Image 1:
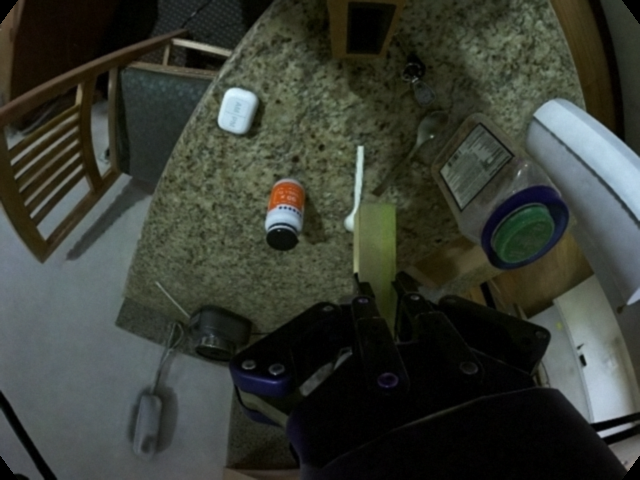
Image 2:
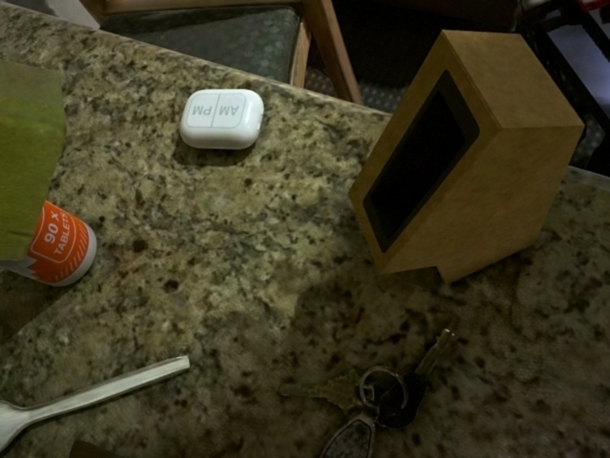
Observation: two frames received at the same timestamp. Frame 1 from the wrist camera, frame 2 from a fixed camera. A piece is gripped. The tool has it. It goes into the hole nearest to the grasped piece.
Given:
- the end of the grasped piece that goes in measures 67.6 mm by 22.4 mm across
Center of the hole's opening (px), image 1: (367, 32)
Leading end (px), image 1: (371, 209)
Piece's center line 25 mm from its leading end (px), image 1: (371, 245)
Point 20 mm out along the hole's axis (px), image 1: (368, 54)
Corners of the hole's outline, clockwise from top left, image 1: (352, 7), (391, 9), (378, 51), (349, 50)
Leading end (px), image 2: (43, 177)
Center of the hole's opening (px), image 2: (411, 173)
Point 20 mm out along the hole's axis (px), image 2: (369, 176)
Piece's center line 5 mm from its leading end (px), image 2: (25, 175)
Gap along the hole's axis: 138 mm
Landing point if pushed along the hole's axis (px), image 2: (419, 156)
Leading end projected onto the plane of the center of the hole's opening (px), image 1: (366, 26)
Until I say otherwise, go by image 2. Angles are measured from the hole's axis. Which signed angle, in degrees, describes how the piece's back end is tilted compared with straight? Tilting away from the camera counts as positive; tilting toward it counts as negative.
-13°
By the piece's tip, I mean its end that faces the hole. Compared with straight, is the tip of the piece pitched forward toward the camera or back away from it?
The tip is pitched back away from the camera.
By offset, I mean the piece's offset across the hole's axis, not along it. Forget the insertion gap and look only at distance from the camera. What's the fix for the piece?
Move it away from the camera.
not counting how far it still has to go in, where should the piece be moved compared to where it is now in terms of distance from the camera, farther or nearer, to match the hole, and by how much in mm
farther, 7 mm
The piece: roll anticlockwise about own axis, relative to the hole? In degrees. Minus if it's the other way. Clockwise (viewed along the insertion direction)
0
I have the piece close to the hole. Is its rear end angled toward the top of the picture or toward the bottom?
Top
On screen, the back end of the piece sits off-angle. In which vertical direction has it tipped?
Up
